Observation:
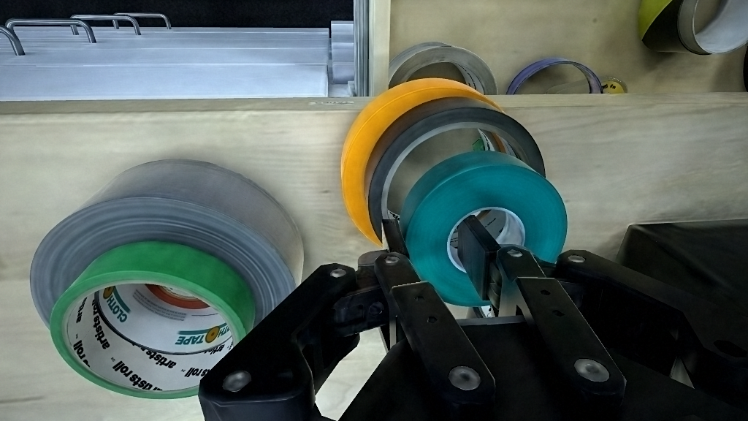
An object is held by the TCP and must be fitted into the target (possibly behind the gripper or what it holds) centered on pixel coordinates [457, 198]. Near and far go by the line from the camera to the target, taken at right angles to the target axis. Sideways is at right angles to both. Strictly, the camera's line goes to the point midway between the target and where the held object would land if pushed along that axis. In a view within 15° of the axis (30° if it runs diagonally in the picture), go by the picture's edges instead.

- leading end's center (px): (472, 222)
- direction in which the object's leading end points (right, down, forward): [-0.06, -0.43, 0.90]
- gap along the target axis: 17.3 mm
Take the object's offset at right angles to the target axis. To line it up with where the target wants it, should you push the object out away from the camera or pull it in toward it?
Pull in
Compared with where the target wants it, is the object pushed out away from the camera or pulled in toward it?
Pushed out
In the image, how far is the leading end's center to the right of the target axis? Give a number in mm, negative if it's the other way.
0.1
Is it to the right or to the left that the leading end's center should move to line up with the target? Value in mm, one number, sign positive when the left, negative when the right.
0.1
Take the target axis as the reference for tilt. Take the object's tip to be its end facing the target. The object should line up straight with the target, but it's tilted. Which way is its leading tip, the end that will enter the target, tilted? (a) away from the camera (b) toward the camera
a
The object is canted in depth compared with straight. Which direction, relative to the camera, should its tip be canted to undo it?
Toward the camera
